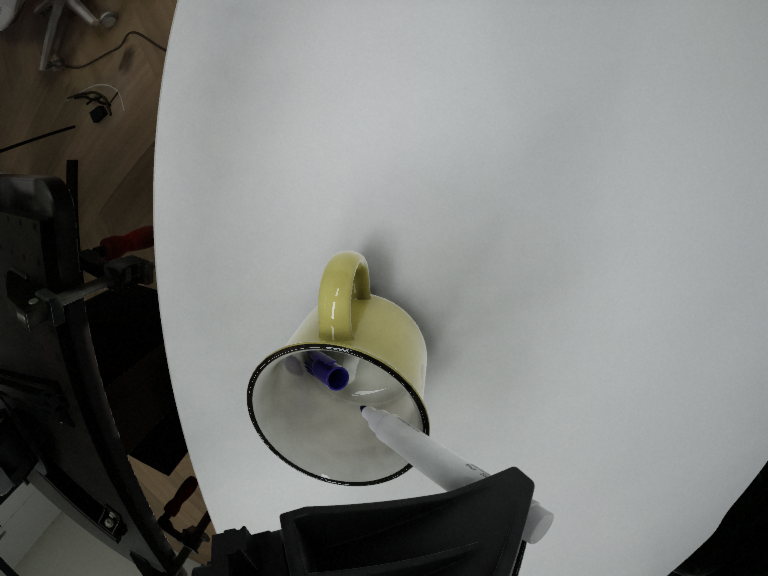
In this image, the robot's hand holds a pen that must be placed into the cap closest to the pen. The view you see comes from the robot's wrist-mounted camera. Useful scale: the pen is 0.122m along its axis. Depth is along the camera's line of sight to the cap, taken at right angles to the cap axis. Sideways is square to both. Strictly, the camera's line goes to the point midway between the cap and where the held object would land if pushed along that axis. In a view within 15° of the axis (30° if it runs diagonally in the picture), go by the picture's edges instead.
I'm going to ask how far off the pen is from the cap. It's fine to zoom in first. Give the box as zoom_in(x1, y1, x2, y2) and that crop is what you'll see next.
zoom_in(320, 360, 420, 460)
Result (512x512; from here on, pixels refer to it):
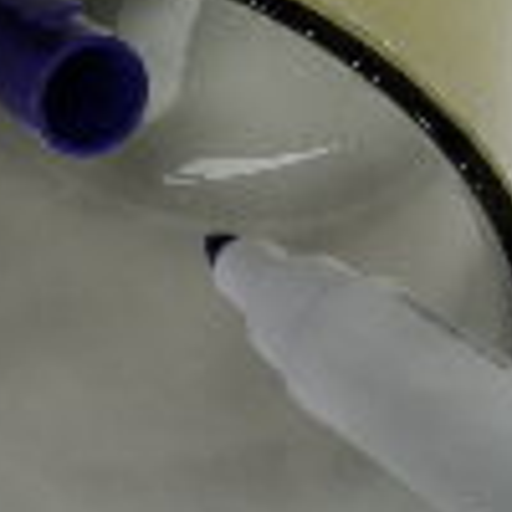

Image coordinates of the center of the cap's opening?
[92, 97]

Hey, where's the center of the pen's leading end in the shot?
[210, 239]

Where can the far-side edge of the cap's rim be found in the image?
[129, 124]

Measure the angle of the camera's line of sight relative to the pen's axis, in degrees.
37°

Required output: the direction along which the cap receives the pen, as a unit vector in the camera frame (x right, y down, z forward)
[-0.55, -0.09, 0.83]

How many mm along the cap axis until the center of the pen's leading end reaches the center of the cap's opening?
26.5 mm

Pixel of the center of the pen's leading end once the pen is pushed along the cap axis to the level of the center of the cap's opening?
[100, 160]

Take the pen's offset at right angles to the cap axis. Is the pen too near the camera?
No

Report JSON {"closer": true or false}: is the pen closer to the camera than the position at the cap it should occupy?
{"closer": false}

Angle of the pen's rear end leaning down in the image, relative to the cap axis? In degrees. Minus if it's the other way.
1

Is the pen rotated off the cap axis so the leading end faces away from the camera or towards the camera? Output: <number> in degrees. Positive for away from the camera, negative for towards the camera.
1
